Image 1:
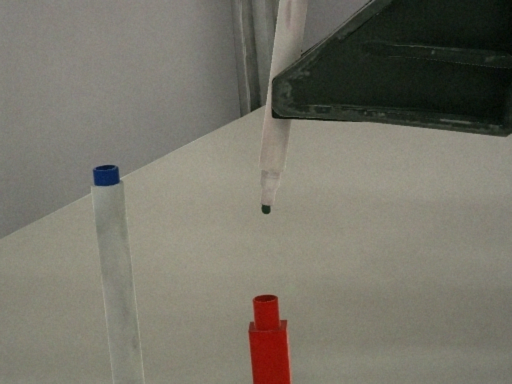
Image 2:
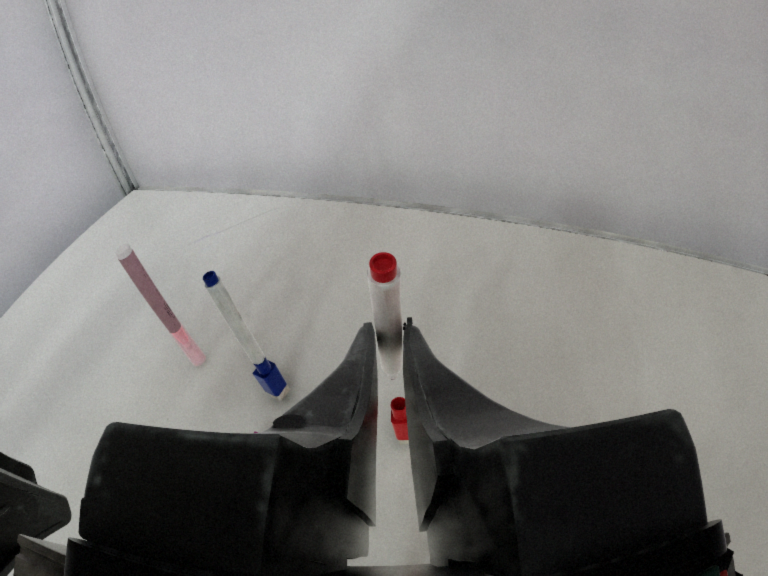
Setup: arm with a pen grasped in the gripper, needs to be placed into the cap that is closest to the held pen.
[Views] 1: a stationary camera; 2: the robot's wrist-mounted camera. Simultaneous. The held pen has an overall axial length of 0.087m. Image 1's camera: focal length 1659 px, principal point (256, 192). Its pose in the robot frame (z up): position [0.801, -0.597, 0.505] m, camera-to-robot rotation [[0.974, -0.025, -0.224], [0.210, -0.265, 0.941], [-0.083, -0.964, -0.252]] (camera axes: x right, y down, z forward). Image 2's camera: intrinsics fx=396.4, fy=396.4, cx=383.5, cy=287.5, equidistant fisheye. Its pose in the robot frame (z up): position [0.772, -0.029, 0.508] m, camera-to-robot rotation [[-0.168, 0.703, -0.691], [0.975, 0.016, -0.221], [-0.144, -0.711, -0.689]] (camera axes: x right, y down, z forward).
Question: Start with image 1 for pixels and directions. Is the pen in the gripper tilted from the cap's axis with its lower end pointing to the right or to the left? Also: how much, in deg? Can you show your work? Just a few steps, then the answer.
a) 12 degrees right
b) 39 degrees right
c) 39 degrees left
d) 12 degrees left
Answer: Lower end at (265, 214)
50 mm back along its center line: (284, 69)
If it were straight, that would be at (253, 70)
The difference has a component of 31.5 px to the right
At about 2.98 px/mm, that's 31.5 / 2.98 = 10.6 mm
Its back end leans asin(10.6 / 50) = 12° that way, so its lower end points to the left
Answer: d
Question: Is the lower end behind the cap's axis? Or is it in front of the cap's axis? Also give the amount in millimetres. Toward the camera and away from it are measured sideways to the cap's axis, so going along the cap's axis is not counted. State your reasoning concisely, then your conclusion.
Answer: Image 1: lower end at (265, 214), cap at (265, 298)
Image 2: lower end at (392, 377), cap at (398, 403)
Let g be the gap along the axis, d the offset away from image 1's camera, and s the offset to the right in image 1
s ≈ 2.6 mm
In image 1 it looks 28.6 mm out along the axis: 0.95 g + 0.31 d = 28.6
In image 2 it looks 0.2 mm across the axis (right is positive): 0.99 d - 0.12 s = 0.2
Solving: g = 29.9 mm, d = 0.5 mm
Answer: Behind, 0.5 mm
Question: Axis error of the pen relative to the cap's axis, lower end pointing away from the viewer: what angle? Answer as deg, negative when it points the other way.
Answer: -5
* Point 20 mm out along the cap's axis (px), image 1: (260, 243)
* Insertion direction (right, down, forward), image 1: [0.08, 0.96, 0.25]
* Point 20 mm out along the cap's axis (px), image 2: (394, 384)
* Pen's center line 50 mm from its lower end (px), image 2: (388, 326)
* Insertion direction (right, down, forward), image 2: [0.14, 0.71, 0.69]
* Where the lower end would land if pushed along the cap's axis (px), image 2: (400, 408)
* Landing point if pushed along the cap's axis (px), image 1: (272, 297)
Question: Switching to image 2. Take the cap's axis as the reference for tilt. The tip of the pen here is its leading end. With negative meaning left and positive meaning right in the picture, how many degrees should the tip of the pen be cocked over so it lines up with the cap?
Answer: 3°
